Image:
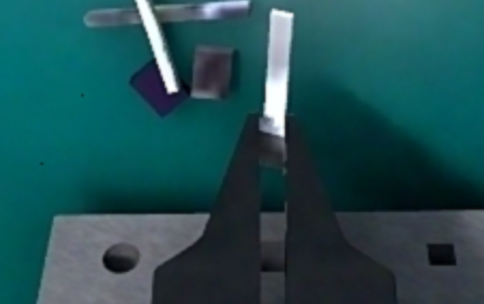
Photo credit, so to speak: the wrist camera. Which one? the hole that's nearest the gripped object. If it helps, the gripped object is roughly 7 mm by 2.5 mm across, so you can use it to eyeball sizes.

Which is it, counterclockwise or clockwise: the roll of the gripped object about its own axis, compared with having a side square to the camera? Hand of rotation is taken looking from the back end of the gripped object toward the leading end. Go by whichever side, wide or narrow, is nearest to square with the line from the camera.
Clockwise

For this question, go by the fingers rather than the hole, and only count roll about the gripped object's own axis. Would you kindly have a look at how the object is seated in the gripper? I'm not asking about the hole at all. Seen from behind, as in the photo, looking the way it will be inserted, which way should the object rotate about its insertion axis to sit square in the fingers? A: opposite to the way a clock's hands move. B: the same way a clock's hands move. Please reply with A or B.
A

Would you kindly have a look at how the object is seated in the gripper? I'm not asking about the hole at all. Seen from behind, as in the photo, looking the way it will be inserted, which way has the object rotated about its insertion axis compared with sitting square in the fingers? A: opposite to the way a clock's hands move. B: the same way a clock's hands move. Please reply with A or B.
B

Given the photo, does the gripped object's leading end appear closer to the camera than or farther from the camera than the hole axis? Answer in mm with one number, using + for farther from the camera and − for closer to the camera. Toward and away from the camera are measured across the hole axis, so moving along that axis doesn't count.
8.0

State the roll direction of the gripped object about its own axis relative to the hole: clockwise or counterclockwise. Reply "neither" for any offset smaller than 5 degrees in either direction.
Clockwise

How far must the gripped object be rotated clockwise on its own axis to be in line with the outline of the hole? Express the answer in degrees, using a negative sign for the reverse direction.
-16

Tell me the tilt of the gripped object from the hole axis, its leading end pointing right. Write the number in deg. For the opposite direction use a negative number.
-4

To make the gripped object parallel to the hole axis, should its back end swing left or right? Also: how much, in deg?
4 degrees left

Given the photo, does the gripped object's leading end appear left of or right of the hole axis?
Left

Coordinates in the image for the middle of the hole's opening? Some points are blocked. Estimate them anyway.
(281, 256)

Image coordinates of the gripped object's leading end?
(271, 160)

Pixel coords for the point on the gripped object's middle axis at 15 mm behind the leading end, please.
(276, 87)

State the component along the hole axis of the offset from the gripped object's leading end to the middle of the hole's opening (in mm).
12.0

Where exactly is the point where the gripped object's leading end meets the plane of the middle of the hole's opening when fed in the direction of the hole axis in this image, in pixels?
(272, 214)

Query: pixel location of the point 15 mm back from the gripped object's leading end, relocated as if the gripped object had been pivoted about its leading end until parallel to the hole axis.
(269, 87)

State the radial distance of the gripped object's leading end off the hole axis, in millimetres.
8.0
